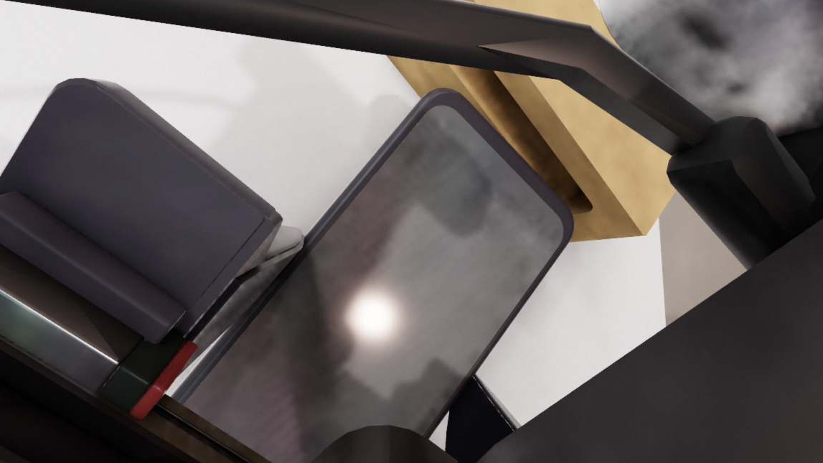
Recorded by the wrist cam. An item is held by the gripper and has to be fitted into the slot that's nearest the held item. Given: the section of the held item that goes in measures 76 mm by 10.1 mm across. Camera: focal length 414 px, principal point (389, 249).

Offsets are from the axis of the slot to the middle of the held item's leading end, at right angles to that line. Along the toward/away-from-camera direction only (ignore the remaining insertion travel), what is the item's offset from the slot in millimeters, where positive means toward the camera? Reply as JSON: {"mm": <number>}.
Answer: {"mm": -1.6}
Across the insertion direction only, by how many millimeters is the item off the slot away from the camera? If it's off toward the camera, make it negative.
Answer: +1.6 mm
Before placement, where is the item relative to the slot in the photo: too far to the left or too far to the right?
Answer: It's too far to the right.
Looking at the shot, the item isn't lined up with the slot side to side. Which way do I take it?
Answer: Left
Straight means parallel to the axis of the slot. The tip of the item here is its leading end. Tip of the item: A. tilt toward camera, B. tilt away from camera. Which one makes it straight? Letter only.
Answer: B
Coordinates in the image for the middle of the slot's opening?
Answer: (518, 131)
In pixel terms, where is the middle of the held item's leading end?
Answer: (513, 153)
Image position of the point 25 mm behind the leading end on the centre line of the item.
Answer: (472, 205)
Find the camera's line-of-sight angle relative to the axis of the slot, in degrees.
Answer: 49
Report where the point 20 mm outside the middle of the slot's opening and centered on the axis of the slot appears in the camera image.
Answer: (486, 166)
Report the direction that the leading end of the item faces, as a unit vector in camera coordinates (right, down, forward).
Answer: [0.62, -0.77, 0.15]
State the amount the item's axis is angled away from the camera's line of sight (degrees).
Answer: 61
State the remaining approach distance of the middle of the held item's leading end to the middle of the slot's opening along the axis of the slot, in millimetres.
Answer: 7.5 mm
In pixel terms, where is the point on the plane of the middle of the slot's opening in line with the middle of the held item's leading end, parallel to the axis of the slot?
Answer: (524, 140)
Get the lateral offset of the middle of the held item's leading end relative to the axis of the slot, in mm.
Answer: 4.4
